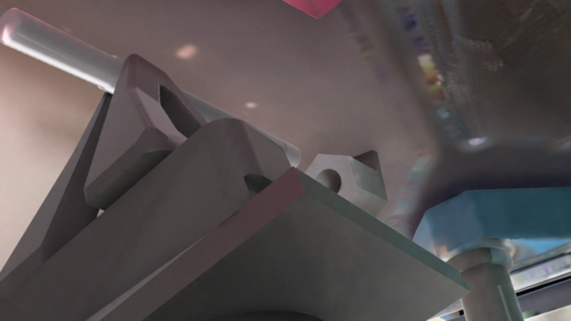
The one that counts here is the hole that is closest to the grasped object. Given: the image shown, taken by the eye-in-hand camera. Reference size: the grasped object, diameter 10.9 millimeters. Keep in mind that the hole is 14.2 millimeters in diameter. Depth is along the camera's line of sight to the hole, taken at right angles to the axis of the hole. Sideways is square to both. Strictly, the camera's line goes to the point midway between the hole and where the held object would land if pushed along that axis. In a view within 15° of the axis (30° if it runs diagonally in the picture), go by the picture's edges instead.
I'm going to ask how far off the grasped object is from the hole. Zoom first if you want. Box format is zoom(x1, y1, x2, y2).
zoom(250, 120, 350, 220)
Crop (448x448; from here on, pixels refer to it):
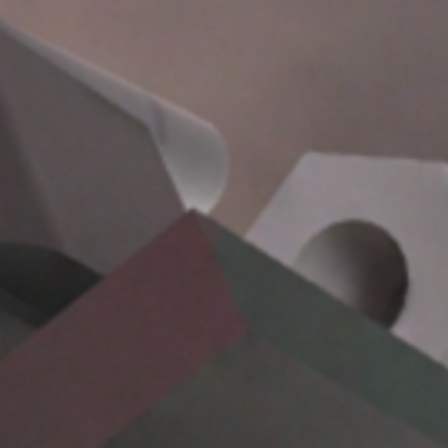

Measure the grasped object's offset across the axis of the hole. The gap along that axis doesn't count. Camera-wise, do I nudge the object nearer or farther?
nearer

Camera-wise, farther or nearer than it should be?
Farther
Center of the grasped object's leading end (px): (184, 174)
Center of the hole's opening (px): (346, 287)
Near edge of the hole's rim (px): (401, 313)
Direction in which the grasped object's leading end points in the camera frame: [0.53, 0.24, 0.81]
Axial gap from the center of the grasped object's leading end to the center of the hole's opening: 23.7 mm
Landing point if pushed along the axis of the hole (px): (304, 231)
